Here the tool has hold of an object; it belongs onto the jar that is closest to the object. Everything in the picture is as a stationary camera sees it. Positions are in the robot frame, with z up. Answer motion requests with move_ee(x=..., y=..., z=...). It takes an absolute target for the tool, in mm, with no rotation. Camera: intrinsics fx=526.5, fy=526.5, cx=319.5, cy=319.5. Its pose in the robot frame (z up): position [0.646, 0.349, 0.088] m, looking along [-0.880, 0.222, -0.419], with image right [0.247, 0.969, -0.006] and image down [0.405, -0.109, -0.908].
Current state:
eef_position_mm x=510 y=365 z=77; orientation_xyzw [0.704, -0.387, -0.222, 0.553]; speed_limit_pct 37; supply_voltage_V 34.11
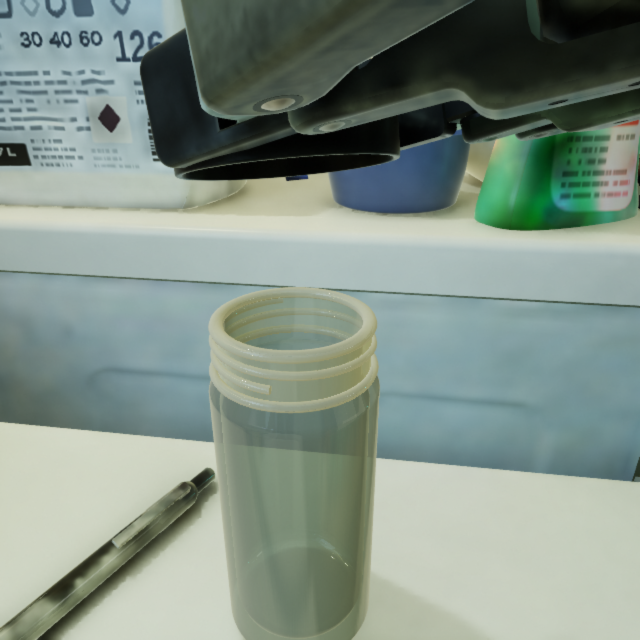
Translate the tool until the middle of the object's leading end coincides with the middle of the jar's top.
move_ee(x=510, y=365, z=40)
